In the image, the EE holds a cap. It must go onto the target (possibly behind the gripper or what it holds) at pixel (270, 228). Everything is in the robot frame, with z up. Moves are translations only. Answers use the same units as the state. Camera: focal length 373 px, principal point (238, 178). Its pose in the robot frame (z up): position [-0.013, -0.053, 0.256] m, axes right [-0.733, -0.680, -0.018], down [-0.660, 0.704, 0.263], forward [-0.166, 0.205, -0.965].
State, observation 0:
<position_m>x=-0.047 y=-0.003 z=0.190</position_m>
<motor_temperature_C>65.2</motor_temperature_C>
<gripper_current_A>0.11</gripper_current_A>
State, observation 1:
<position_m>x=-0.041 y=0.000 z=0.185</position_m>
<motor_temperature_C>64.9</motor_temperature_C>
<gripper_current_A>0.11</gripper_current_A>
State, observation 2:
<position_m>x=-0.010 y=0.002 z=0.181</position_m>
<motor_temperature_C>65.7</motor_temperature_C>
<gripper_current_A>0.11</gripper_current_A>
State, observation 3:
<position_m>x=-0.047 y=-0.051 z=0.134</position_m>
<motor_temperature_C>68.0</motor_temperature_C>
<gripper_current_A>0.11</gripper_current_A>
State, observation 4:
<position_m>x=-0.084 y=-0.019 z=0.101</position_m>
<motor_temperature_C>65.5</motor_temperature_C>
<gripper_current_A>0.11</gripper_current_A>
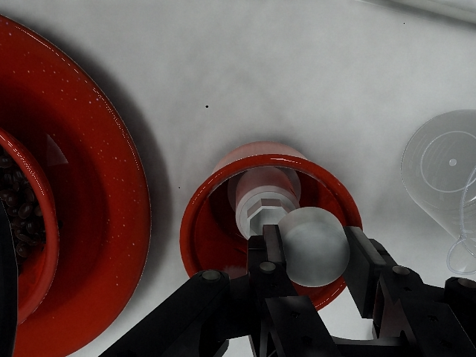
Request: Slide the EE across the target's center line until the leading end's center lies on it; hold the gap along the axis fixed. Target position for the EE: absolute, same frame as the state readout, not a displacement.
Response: x=-0.077 y=-0.004 z=0.101
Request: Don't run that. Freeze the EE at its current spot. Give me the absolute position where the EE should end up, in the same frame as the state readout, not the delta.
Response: x=-0.084 y=-0.019 z=0.101
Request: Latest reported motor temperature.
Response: 65.5 C
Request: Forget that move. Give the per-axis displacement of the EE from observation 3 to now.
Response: x=-0.037 y=0.032 z=-0.033
